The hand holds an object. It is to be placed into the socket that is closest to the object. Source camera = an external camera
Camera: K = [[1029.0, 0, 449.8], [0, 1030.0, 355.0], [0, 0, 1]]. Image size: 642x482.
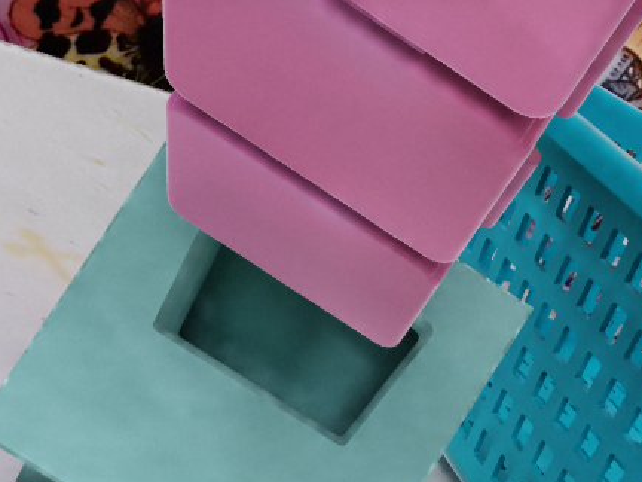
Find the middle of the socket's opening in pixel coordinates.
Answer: (289, 321)
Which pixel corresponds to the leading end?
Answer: (326, 215)
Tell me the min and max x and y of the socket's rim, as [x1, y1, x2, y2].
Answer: [159, 192, 433, 440]
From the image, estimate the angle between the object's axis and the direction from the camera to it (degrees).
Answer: 25°
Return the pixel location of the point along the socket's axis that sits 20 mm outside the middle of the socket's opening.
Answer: (283, 313)
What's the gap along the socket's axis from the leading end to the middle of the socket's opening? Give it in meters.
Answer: Hard to tell from nearly end-on: about 0.0200 to 0.0370 m. A look from the side would settle it.
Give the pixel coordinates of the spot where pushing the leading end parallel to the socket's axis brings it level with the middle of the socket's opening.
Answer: (327, 240)
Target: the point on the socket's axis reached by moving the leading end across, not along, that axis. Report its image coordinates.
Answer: (281, 310)
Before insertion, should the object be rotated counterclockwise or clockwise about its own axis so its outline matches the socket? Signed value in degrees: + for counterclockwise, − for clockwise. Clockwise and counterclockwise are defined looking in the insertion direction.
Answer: +1
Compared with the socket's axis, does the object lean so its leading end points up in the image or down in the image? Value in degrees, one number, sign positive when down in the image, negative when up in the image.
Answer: +15
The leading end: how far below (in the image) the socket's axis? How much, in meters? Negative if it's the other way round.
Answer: -0.0123
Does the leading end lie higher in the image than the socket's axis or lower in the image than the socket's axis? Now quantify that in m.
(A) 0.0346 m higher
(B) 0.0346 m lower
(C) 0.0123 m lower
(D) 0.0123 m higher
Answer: D
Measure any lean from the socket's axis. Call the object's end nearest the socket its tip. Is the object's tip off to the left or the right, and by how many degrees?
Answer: The left, 8°
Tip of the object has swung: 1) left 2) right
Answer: 1
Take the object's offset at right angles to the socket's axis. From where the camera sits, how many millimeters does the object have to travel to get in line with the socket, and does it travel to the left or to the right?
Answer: 5.7 mm, to the left
